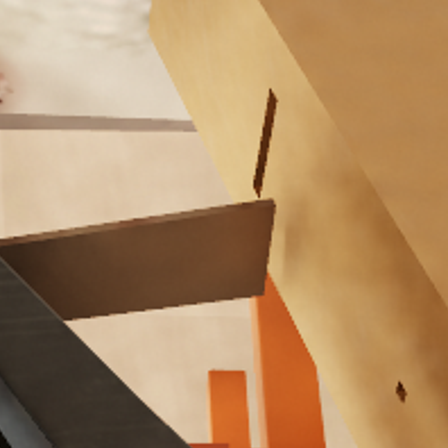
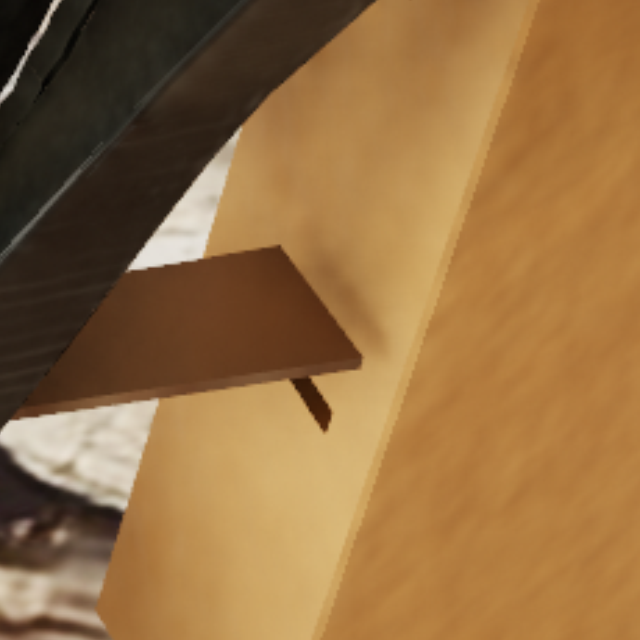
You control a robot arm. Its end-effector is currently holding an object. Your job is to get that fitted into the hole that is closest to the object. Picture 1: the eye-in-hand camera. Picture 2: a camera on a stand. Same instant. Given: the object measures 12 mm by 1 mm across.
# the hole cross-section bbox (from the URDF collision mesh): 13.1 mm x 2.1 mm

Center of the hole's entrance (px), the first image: (264,144)
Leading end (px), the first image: (268,248)
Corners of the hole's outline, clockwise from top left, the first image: (269,86), (277,100), (259,200), (252,186)
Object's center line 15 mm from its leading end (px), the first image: (120,270)
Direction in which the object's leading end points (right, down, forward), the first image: [0.97, -0.13, 0.19]
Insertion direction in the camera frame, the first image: [0.97, -0.13, 0.22]
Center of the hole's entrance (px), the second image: (287,359)
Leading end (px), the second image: (320,306)
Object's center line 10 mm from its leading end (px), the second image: (188,329)
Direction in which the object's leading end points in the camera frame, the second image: [0.86, -0.15, 0.49]
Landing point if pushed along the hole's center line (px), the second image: (352,301)
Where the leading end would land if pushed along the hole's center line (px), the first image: (292,244)
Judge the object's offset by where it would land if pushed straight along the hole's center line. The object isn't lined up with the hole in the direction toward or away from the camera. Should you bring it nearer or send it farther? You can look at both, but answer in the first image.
Farther
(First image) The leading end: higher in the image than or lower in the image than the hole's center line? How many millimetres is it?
10.1 mm lower
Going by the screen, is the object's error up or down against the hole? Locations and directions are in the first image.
The error is down on the screen.
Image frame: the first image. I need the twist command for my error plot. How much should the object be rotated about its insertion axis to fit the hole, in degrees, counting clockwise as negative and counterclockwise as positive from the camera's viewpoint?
-2.1°
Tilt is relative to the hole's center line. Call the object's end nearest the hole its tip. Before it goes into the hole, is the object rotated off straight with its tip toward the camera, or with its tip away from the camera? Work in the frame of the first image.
It's rotated with its tip toward the camera.
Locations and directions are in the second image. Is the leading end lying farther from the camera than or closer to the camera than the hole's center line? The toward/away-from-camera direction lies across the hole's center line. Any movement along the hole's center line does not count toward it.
Closer
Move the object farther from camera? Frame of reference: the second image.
Yes
